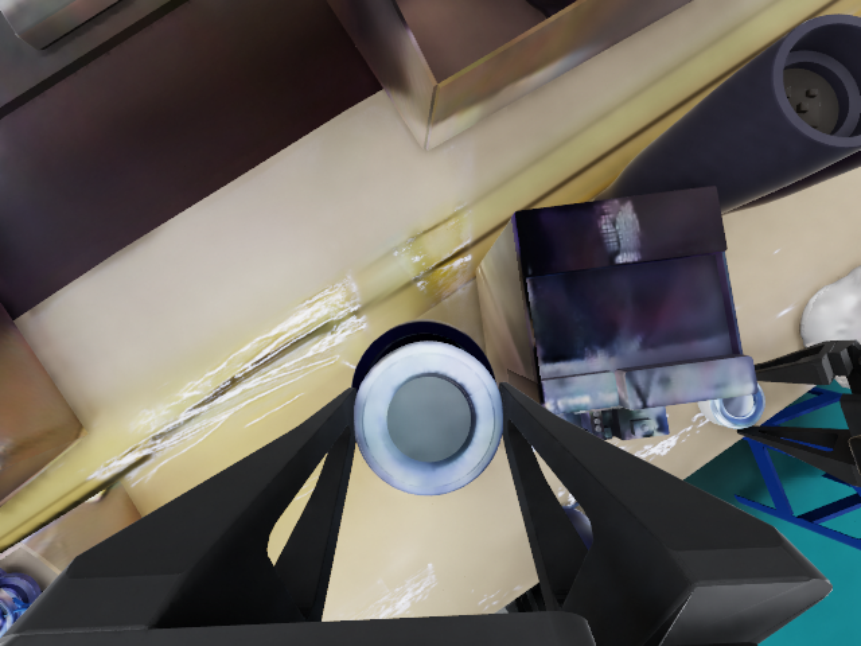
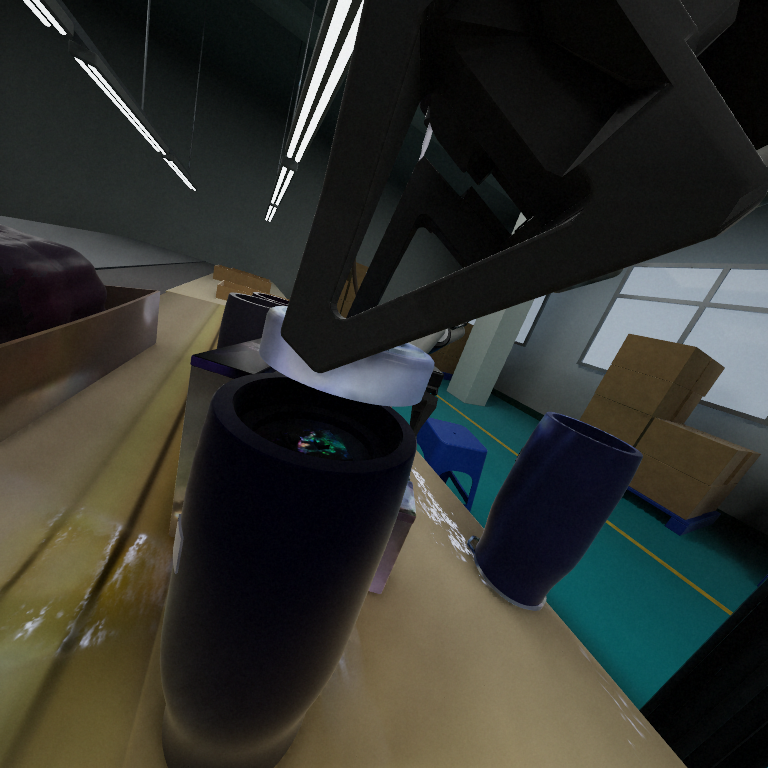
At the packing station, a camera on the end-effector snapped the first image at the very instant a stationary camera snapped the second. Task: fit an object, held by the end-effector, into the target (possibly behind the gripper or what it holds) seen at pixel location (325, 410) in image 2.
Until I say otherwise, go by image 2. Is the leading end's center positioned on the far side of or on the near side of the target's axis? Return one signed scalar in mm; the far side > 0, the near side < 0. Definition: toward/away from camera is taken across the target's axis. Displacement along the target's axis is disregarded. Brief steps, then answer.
Image 2: leading end at (345, 369), target at (325, 410)
Image 1: leading end at (428, 409), target at (423, 394)
Let g be the gap along the axis, d the offset away from image 2's camera, and s the offset to the right in image 2
s ≈ 3.0 mm
In image 2 it looks 16.2 mm out along the axis: 0.91 g + 0.41 d - 0.01 s = 16.2
In image 1 it looks 2.8 mm across the axis (right is positive): 0.94 d + 0.35 s = 2.8
Solving: g = 17.0 mm, d = 1.9 mm
=> 1.9
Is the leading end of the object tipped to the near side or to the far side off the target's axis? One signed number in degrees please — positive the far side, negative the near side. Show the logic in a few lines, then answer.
Leading end at (345, 369)
10 mm back along its center line: (353, 344)
If it were straight, that would be at (353, 344)
The difference has a component of 0.1 px to the far side
At about 0.47 px/mm, that's 0.1 / 0.47 = 0.2 mm
Its tail end leans asin(0.2 / 10) = 1° that way, so its leading end points to the near side
=> -1
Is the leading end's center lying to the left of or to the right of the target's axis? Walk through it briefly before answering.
Leading end at (345, 369), target at (325, 410)
Gap along the axis ≈ 17.0 mm
Pushed straight in, it lands at (333, 410)
Its miss has a component of 7.9 px right
Scale that way ≈ 2.63 px/mm
Offset = 7.9 / 2.63 = 3.0 mm
=> right
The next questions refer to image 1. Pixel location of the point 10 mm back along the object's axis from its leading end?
(428, 415)
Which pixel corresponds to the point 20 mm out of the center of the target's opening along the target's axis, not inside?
(422, 405)
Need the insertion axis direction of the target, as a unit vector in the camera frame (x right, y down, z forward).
[0.00, 0.04, 1.00]
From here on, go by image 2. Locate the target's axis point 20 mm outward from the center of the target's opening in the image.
(339, 361)
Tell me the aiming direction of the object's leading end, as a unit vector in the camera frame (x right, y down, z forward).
[-0.32, 0.91, 0.25]
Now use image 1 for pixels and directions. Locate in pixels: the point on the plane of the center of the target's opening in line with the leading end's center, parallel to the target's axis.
(428, 399)
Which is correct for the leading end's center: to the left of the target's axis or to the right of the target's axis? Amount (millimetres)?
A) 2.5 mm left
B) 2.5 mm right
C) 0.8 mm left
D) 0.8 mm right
B
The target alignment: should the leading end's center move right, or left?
left
